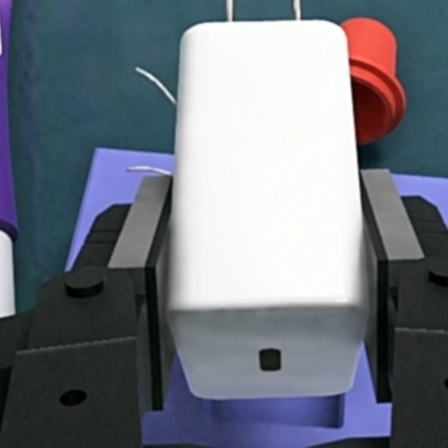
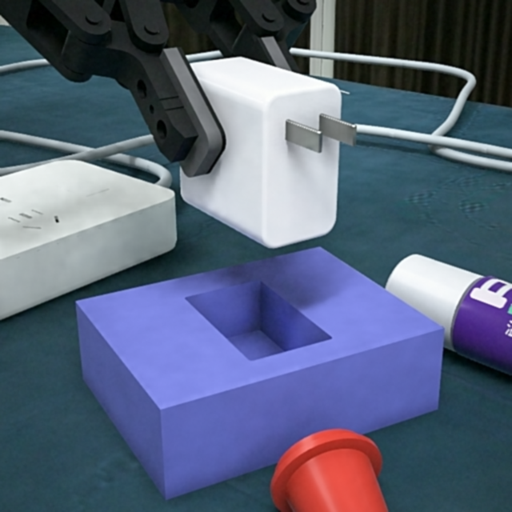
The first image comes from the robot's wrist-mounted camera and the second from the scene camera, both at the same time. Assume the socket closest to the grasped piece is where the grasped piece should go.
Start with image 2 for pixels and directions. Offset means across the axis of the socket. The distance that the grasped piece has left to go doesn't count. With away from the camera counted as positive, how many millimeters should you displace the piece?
-5.2 mm
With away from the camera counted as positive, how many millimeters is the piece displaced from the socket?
5.2 mm
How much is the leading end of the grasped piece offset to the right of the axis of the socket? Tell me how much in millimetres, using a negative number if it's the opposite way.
+0.5
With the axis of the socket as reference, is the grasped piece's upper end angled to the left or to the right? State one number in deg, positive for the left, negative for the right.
-0.9
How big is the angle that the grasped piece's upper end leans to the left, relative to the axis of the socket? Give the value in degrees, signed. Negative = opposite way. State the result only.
-0.9
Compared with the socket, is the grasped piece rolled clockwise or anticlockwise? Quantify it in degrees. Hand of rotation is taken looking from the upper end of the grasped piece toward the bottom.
anticlockwise, 6.8°
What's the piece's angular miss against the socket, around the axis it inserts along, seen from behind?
6.8 degrees counterclockwise
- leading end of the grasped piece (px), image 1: [269, 267]
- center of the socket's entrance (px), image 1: [283, 304]
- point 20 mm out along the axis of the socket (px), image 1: [284, 273]
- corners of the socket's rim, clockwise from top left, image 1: [231, 197], [353, 208], [343, 430], [201, 416]
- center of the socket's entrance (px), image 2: [255, 317]
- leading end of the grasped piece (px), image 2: [255, 218]
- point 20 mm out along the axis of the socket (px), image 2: [254, 264]
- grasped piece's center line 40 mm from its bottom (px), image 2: [256, 102]
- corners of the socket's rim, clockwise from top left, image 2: [183, 297], [259, 279], [333, 338], [250, 361]
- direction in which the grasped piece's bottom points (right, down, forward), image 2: [-0.01, 0.92, 0.40]
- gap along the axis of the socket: 34.6 mm
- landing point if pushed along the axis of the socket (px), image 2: [256, 310]
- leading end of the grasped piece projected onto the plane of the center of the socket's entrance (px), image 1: [269, 322]
